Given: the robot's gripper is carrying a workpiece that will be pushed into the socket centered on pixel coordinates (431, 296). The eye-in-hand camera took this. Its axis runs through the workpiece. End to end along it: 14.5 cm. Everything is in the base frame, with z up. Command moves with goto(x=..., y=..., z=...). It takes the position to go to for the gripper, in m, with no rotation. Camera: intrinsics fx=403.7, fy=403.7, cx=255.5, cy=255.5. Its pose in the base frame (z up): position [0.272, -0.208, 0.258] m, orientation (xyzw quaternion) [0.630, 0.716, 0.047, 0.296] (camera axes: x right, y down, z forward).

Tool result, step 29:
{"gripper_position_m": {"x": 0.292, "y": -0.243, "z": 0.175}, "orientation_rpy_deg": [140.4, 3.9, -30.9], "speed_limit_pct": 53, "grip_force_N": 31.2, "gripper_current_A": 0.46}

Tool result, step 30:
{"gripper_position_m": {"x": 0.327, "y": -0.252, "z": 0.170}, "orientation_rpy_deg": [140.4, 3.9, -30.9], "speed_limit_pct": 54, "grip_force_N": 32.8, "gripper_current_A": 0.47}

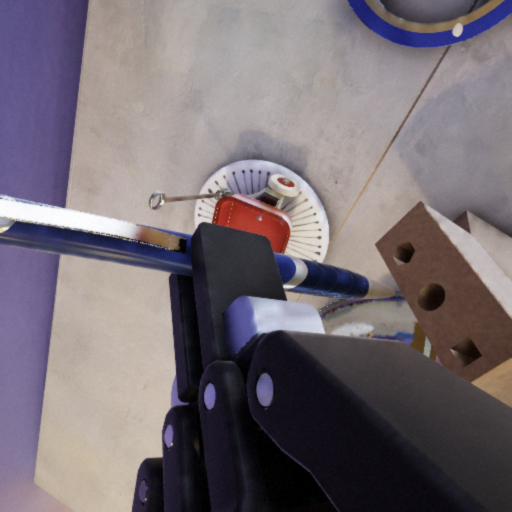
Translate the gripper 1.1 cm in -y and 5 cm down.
goto(x=0.327, y=-0.263, z=0.120)
